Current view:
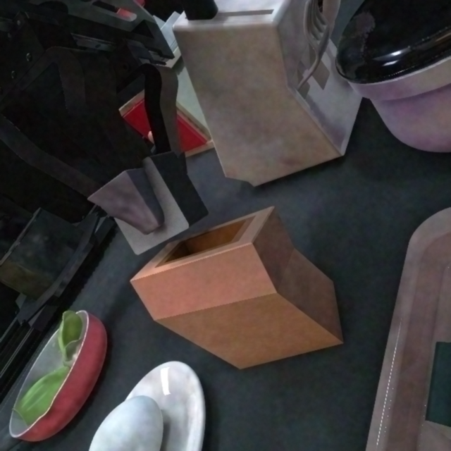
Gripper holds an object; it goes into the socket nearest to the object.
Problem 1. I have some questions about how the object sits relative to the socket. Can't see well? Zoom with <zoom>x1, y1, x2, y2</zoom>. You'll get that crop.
<zoom>90, 140, 320, 370</zoom>
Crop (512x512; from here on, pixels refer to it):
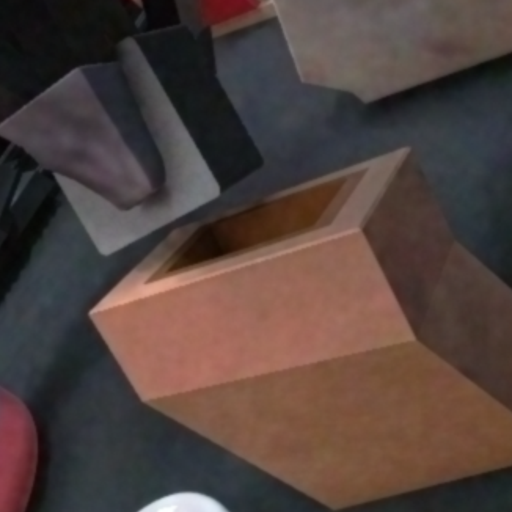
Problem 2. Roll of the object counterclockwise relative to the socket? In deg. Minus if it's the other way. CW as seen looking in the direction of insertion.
1
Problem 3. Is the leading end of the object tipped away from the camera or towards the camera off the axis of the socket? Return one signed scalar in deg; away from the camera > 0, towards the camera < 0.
-9
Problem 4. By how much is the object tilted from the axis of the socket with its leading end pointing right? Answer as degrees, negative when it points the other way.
1
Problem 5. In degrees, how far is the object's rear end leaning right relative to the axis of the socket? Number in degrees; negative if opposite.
-1
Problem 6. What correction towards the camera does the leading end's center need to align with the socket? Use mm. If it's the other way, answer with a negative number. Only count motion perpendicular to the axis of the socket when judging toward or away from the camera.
13.8
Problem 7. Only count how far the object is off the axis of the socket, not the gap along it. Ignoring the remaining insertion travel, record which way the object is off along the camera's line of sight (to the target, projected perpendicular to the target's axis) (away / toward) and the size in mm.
Away, 13.8 mm
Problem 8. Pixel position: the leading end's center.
(185, 211)
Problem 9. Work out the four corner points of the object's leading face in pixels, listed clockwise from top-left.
(103, 257), (153, 225), (266, 165), (223, 193)
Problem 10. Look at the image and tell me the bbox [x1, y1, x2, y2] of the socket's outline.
[162, 177, 348, 275]
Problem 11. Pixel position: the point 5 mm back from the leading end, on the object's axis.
(173, 192)
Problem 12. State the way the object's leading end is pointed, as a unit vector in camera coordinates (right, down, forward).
[0.49, 0.87, 0.09]
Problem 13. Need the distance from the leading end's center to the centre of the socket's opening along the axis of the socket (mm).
7.3 mm
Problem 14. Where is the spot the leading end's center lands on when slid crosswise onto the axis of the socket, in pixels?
(240, 196)
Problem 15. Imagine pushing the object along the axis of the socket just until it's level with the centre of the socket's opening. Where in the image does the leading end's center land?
(200, 238)
